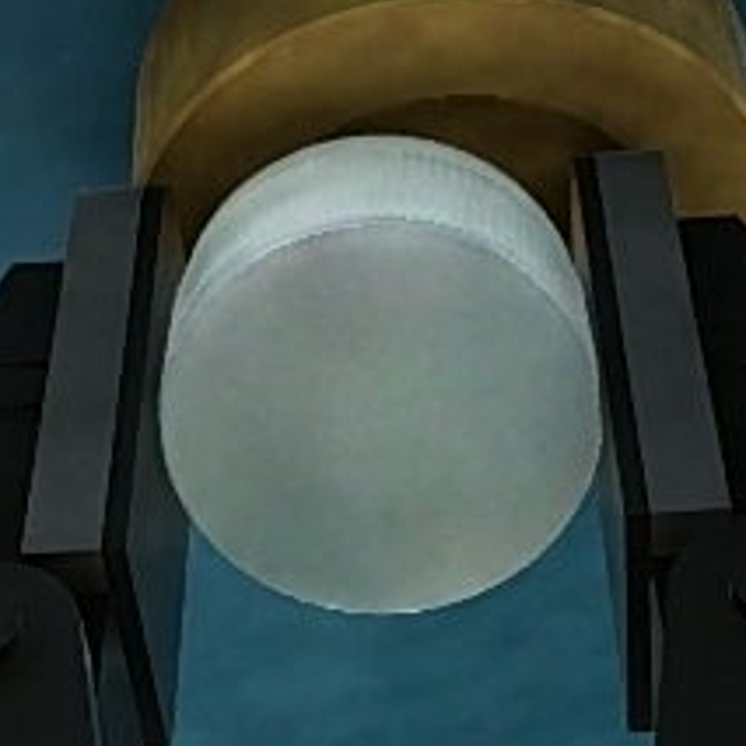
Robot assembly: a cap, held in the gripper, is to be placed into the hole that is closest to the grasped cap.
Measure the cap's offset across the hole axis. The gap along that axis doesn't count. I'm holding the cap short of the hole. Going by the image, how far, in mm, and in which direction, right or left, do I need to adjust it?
6.4 mm, right

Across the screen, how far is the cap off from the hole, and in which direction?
6.4 mm to the left

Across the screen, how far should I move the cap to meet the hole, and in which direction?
6.4 mm to the right

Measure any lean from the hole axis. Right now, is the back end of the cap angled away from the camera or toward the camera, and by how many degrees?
Toward the camera, 22 degrees

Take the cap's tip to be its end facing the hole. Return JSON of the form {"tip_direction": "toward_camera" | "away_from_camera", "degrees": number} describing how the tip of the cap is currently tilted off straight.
{"tip_direction": "away_from_camera", "degrees": 22}
